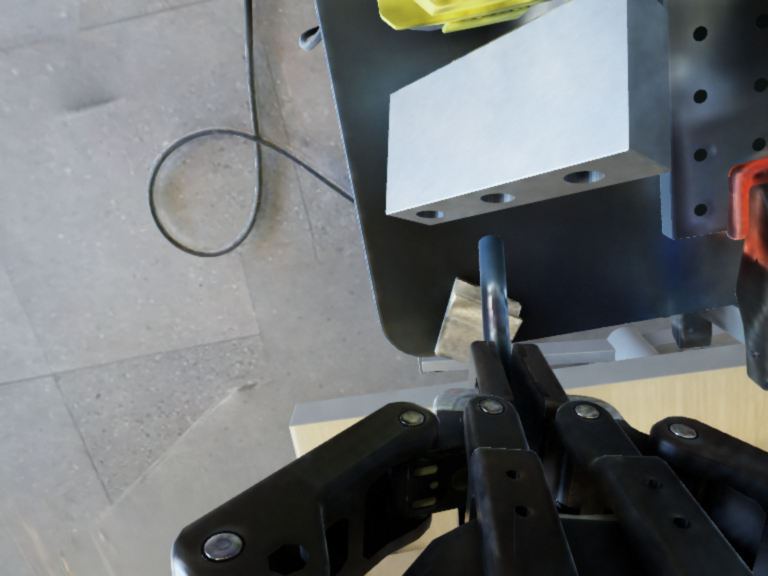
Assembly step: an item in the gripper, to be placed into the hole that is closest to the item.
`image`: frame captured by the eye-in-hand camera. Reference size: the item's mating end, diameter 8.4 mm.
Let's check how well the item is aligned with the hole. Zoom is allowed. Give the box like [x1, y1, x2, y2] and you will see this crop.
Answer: [410, 120, 610, 320]
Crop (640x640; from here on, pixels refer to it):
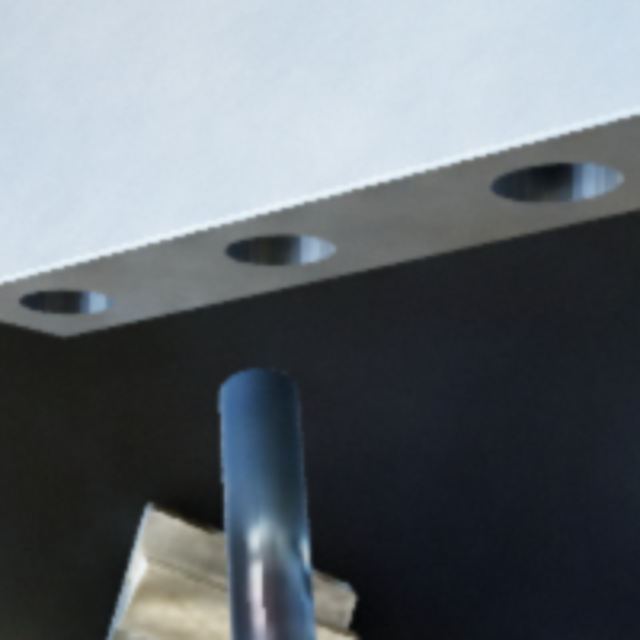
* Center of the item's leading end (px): (258, 389)
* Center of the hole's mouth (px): (279, 250)
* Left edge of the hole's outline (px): (224, 251)
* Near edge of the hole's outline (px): (280, 234)
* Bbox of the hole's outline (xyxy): [225, 235, 335, 265]
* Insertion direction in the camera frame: [0.04, -0.99, 0.12]
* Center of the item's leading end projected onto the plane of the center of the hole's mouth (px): (260, 246)

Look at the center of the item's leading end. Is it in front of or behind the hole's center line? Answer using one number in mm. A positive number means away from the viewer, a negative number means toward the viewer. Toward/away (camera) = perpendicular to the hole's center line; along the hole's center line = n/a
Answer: -1.7

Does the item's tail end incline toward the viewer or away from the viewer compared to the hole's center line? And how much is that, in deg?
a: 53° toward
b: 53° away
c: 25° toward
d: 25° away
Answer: c

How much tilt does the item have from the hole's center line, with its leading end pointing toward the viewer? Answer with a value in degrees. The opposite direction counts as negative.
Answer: -25

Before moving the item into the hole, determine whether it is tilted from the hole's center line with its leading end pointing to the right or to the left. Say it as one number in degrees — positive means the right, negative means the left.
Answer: -3

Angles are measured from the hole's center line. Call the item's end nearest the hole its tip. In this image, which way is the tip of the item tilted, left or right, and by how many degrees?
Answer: Left, 3 degrees

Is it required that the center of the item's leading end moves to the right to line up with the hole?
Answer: Yes

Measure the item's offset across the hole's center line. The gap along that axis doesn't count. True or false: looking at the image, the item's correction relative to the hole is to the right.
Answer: True
